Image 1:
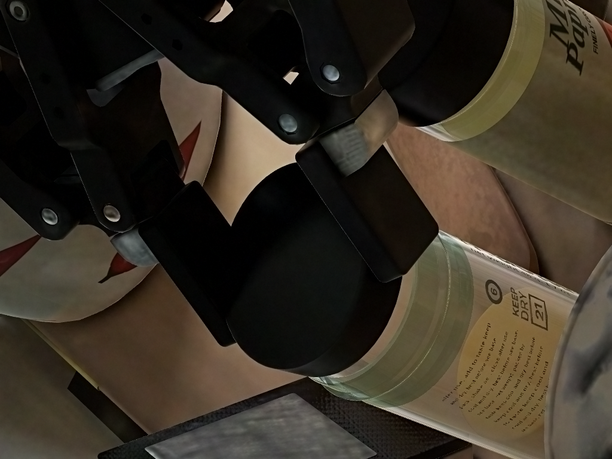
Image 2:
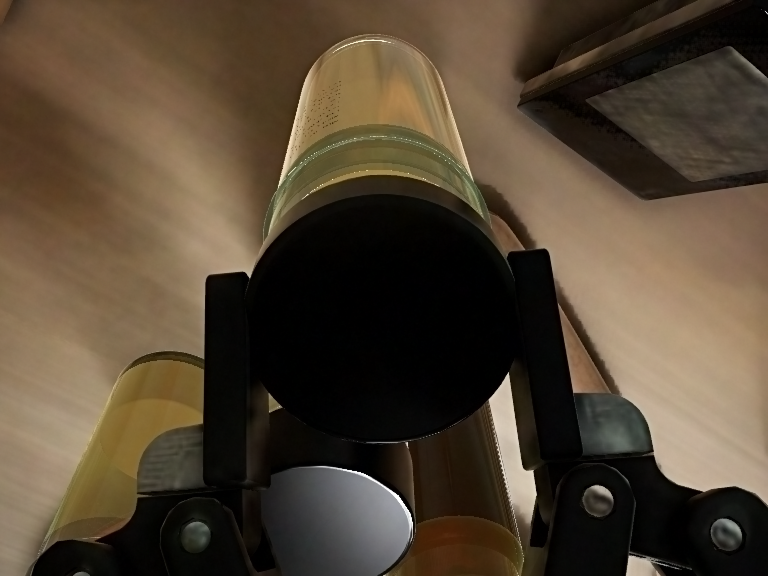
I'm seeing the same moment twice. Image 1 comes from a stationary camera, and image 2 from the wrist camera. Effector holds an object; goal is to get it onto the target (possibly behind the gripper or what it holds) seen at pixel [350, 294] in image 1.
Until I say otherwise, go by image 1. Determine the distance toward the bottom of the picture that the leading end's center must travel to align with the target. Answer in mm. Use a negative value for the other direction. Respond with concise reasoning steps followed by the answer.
Leading end at x=326, y=272, target at x=350, y=294
Gap along the axis ≈ 7.8 mm
Pushed straight on, it lands at x=349, y=282
Its miss has a component of 11.0 px toward the top of the picture
Scale that way ≈ 4.12 px/mm
Offset = 11.0 / 4.12 = 2.7 mm
=> +2.7
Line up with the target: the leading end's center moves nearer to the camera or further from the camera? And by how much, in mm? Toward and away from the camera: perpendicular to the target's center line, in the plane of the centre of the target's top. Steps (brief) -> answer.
Image 1: leading end at x=326, y=272, target at x=350, y=294
Image 2: leading end at x=381, y=301, target at x=378, y=267
Let g be the gap along the axis, d the offset away from image 1's camera, and s the offset downward in image 1
s ≈ -2.7 mm
In image 1 it looks 7.2 mm out along the axis: 0.76 g + 0.65 d = 7.2
In image 2 it looks 0.4 mm across the axis (right is positive): 0.87 d + 0.5 s = 0.4
Solving: g = 7.8 mm, d = 2.0 mm
=> Nearer, 2.0 mm
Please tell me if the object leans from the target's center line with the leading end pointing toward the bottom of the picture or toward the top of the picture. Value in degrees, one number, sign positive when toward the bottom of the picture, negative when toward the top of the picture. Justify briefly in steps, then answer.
Leading end at x=326, y=272
10 mm back along its center line: x=297, y=265
If it were straight, that would be at x=297, y=259
The difference has a component of 5.3 px toward the bottom of the picture
At about 4.19 px/mm, that's 5.3 / 4.19 = 1.3 mm
Its back end leans asin(1.3 / 10) = 7° that way, so its leading end points toward the top of the picture
=> -7
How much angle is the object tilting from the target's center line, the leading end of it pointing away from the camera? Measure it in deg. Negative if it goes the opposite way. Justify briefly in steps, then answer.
Leading end at x=326, y=272
10 mm back along its center line: x=297, y=265
If it were straight, that would be at x=297, y=259
The difference has a component of 2.3 px nearer to the camera
At about 2.63 px/mm, that's 2.3 / 2.63 = 0.9 mm
Its back end leans asin(0.9 / 10) = 5° that way, so its leading end points further from the camera
=> +5
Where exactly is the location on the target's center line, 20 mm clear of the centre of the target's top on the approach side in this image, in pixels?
x=290, y=269
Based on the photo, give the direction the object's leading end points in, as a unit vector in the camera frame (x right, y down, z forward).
[0.71, 0.17, 0.69]
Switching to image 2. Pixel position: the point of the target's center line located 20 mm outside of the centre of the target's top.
x=380, y=324
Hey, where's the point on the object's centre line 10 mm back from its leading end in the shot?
x=382, y=324
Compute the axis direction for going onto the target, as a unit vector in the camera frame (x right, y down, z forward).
[-0.02, -0.53, 0.84]
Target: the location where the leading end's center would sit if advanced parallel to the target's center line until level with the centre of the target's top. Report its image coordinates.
x=381, y=280
